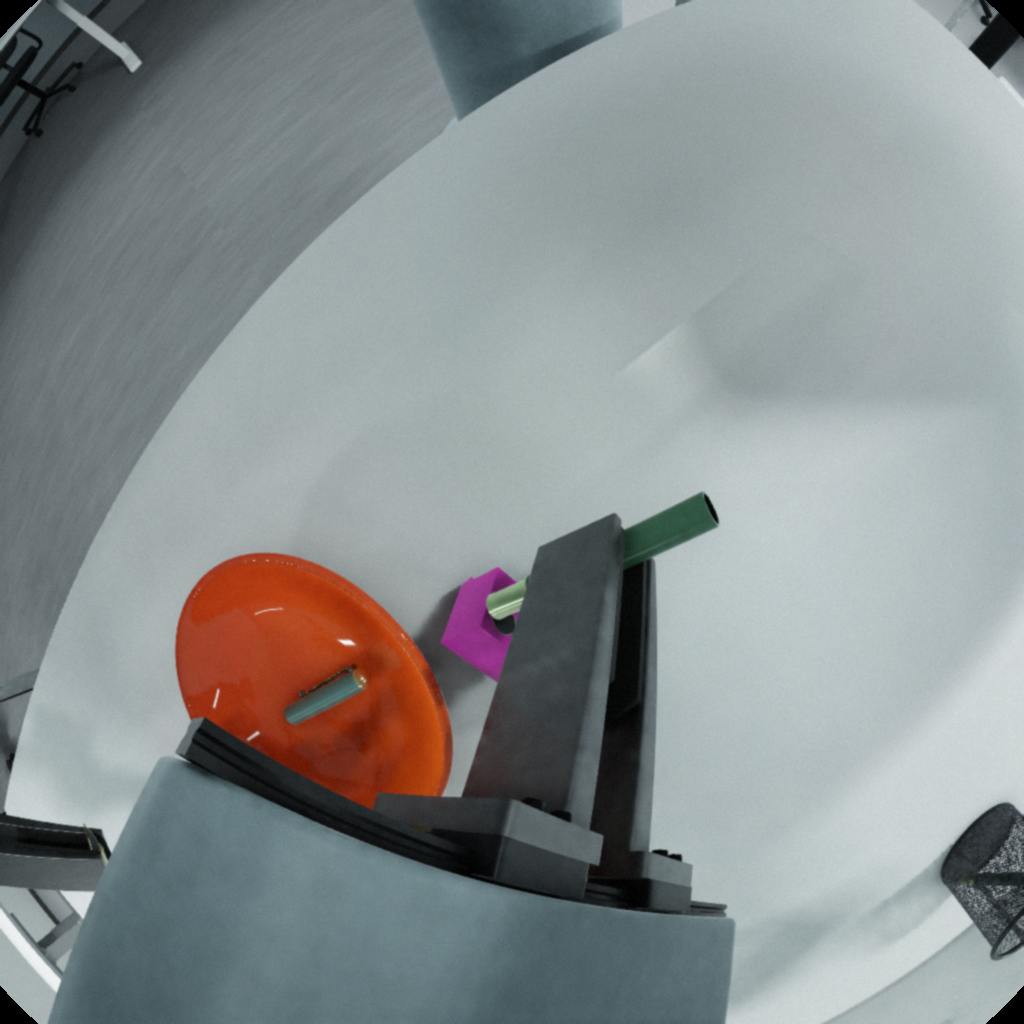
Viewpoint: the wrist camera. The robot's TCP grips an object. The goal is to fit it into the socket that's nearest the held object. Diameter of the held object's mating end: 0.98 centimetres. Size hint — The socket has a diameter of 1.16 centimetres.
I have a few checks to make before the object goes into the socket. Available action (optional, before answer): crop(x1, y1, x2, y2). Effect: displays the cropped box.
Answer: crop(430, 560, 540, 670)
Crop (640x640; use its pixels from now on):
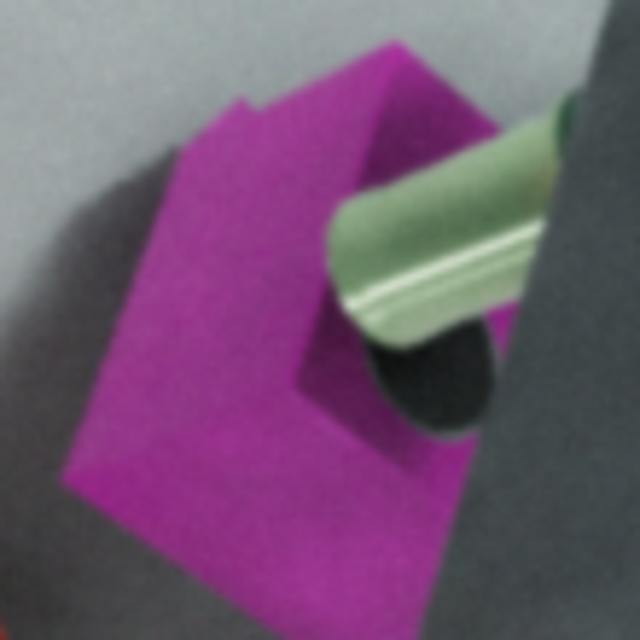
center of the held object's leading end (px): [375, 274]
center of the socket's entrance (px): [431, 347]
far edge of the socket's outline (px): [484, 324]
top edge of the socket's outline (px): [397, 265]
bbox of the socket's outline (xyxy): [367, 263, 494, 432]
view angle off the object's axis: 52°
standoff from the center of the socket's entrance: 5 mm
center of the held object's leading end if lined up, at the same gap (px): [490, 323]
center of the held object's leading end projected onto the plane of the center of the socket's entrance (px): [316, 299]
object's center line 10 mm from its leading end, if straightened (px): [489, 224]
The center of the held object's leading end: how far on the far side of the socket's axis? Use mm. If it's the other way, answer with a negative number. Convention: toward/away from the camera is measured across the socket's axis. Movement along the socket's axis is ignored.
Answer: -8
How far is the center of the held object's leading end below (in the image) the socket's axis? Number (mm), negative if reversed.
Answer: -6
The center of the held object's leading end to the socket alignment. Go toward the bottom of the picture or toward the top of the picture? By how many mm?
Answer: 6 mm down
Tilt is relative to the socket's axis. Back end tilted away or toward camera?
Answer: away
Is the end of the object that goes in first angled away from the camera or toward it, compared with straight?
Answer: toward
